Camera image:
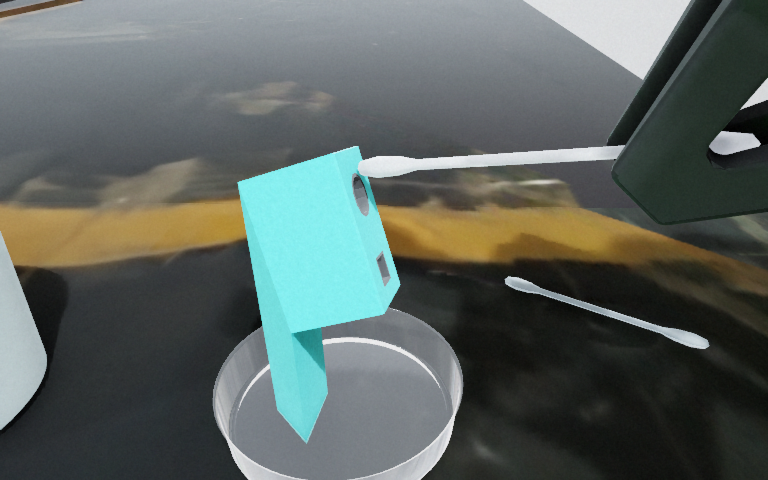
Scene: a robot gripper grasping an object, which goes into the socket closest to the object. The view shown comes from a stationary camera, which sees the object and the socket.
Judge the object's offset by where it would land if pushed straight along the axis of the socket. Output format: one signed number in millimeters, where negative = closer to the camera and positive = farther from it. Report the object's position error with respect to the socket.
2.1
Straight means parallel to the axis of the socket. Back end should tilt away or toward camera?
away
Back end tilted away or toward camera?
toward
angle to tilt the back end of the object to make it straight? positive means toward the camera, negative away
-15°
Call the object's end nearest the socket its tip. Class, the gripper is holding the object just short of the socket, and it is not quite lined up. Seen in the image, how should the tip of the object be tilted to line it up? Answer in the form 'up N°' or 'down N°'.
down 11°
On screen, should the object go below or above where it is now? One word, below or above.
below
